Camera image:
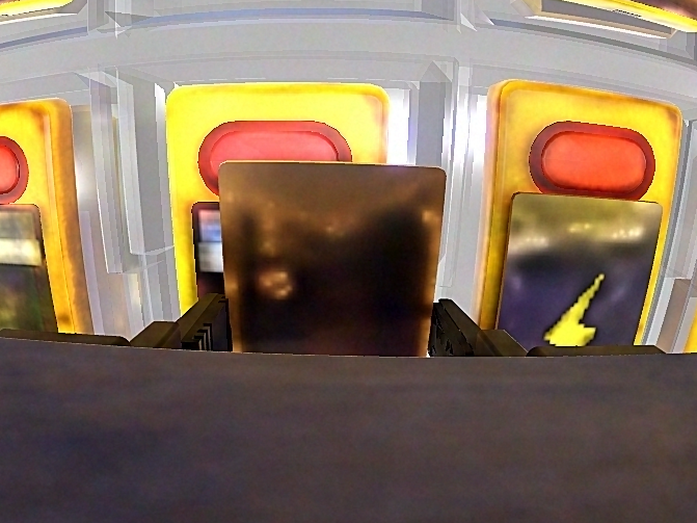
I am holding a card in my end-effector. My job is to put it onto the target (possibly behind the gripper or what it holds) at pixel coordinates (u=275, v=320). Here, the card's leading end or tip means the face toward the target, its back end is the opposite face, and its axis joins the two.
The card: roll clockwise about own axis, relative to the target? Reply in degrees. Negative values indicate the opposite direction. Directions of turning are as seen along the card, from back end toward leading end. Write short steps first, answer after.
Across its leading end, its midline runs from [228, 319] to [428, 326]
Matched to the target, that would run from [228, 319] to [428, 326]
So it's rolled about 0°
Answer: 0
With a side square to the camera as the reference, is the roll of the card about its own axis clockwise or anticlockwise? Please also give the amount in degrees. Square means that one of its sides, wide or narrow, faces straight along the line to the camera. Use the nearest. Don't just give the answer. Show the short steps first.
Across its leading end, its midline runs from [228, 319] to [428, 326]
Square to the camera, that would run from [228, 315] to [428, 329]
So it's rolled about 2° anticlockwise
Answer: 2 degrees anticlockwise
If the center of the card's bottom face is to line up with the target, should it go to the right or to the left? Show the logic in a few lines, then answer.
Leading end at [328, 323], target at [275, 320]
Gap along the axis ≈ 5.3 mm
Pushed straight on, it lands at [329, 314]
Its miss has a component of 51.4 px to the right
Scale that way ≈ 3.56 px/mm
Offset = 51.4 / 3.56 = 14.4 mm
Answer: Left
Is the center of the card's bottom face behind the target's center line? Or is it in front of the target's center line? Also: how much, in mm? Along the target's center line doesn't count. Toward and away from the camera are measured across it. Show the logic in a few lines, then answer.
Leading end at [328, 323], target at [275, 320]
Gap along the axis ≈ 5.3 mm
Pushed straight on, it lands at [329, 314]
Its miss has a component of 16.7 px toward the viewer
Scale that way ≈ 3.17 px/mm
Offset = 16.7 / 3.17 = 5.3 mm
Answer: 5.3 mm in front
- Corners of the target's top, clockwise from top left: [161, 88], [391, 86], [363, 487], [200, 474]
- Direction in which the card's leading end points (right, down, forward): [0.07, -0.42, 0.91]
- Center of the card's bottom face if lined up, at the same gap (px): [272, 328]
